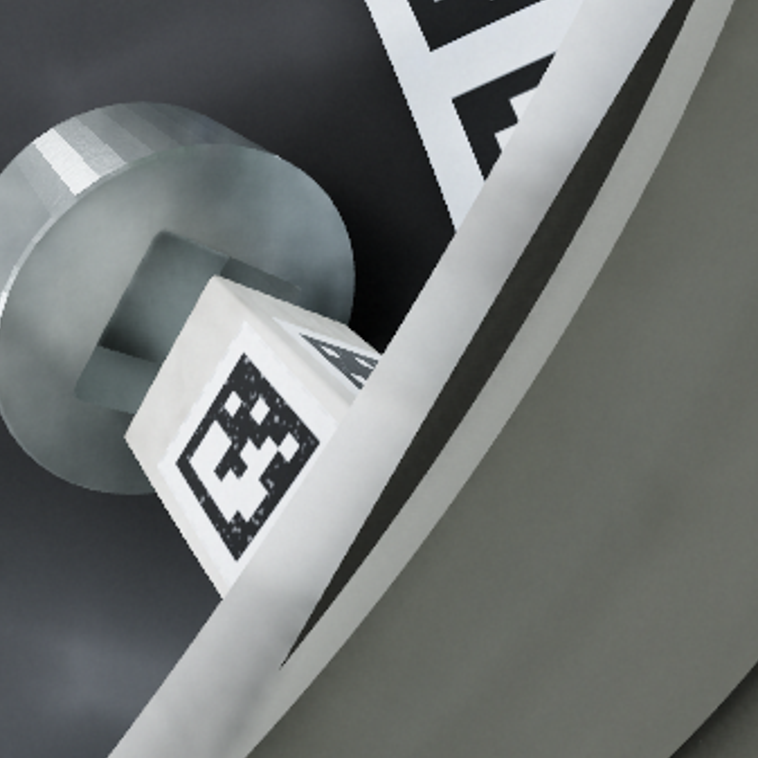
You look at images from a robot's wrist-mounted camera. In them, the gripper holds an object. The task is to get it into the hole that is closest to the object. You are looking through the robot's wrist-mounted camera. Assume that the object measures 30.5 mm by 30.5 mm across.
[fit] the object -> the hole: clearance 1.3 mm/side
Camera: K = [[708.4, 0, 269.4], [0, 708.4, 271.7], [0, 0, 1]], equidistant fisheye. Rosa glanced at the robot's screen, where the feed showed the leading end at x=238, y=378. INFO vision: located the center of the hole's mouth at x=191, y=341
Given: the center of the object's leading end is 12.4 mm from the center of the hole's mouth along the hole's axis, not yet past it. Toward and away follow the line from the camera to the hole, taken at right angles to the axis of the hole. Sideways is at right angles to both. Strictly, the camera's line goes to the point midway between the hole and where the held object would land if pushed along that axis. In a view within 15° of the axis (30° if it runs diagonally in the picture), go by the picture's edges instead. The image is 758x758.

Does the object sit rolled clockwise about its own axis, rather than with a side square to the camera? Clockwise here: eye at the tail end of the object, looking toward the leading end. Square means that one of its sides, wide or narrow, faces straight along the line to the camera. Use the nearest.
No

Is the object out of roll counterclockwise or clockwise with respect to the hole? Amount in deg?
1° counterclockwise

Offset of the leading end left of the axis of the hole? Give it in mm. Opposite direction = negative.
-2.0

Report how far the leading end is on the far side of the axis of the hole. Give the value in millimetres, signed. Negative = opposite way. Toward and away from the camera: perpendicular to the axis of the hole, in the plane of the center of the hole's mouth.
2.1

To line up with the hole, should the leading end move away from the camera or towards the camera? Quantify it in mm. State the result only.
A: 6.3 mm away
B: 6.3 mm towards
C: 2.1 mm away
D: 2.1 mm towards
D

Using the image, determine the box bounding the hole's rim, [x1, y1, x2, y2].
[68, 226, 304, 433]

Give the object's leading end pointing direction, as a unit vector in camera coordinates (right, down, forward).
[-0.49, -0.42, 0.76]

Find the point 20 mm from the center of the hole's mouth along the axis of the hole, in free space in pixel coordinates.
x=245, y=405

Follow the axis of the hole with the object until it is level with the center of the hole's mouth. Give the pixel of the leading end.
x=205, y=341

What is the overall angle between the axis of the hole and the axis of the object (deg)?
0
